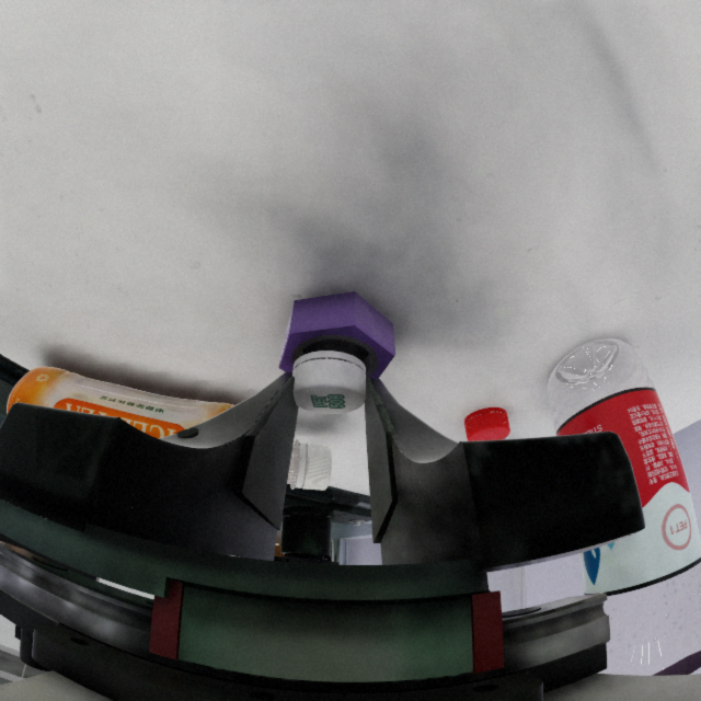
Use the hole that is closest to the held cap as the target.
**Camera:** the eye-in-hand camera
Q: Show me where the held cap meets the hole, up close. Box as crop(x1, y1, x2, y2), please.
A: crop(250, 290, 420, 460)
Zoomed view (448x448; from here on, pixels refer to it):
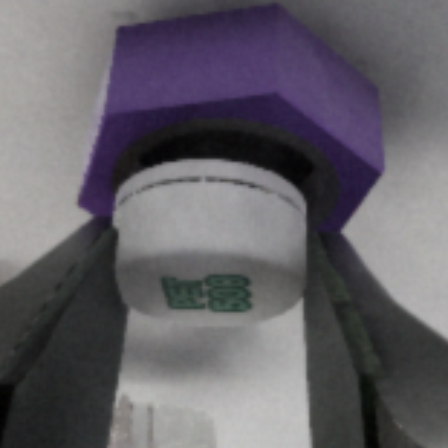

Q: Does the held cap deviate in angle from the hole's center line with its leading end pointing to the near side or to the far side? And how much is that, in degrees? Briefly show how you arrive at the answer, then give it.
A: If it were straight, the held cap would be seen about 56° from end-on
It's seen about 62° from end-on
Its tail end leans 62 - 56 = 6° to the far side, so its leading end points to the near side
Answer: near side, 6°

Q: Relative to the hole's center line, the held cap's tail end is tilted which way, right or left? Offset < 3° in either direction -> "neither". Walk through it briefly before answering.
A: Leading end at (210, 208)
10 mm back along its center line: (208, 266)
If it were straight, that would be at (207, 263)
The difference has a component of 0.3 px right
At about 6.56 px/mm, that's 0.3 / 6.56 = 0.0 mm
Its tail end leans asin(0.0 / 10) = 0° that way
Answer: neither

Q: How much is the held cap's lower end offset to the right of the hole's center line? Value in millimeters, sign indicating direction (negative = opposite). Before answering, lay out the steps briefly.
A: Leading end at (210, 208), hole at (225, 191)
Gap along the axis ≈ 3.7 mm
Pushed straight in, it lands at (211, 189)
Its miss has a component of 13.4 px left
Scale that way ≈ 6.23 px/mm
Offset = 13.4 / 6.23 = 2.2 mm
Answer: -2.2
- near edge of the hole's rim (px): (229, 130)
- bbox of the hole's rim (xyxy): [128, 130, 321, 243]
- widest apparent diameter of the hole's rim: 193 px
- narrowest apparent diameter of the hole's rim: 113 px
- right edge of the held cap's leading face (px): (306, 213)
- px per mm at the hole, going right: 6.2
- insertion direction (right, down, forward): [0.01, -0.79, 0.61]
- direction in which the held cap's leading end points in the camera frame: [0.01, -0.85, 0.52]
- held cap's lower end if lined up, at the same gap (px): (224, 210)
